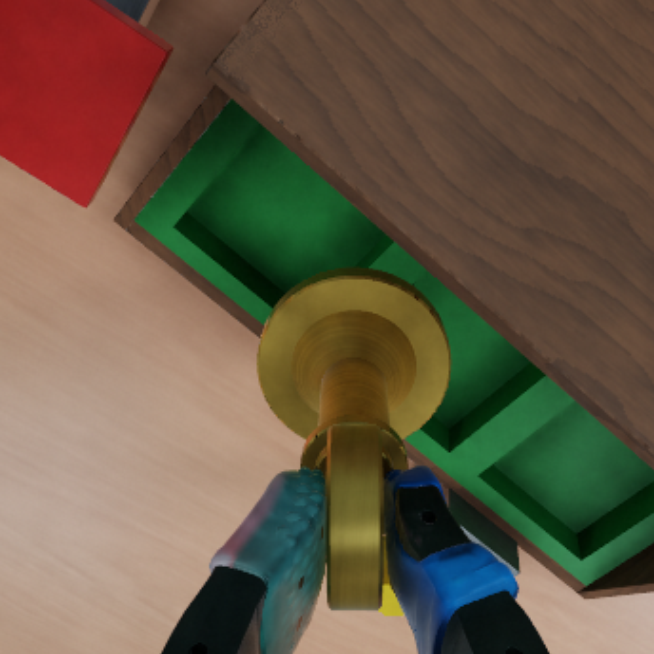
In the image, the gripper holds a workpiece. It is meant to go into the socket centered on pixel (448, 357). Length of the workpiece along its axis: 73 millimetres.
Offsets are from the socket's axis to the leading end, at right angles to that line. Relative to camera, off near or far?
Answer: Near
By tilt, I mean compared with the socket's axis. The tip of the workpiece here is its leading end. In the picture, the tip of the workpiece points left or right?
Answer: left
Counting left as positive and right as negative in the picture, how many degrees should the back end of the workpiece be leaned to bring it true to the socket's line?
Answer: 5°
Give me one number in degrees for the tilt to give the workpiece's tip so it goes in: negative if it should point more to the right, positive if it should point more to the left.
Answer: -5°
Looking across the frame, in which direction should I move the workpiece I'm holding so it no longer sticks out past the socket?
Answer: To the right.
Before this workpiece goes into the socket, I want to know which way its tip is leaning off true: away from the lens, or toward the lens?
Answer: Away from the lens
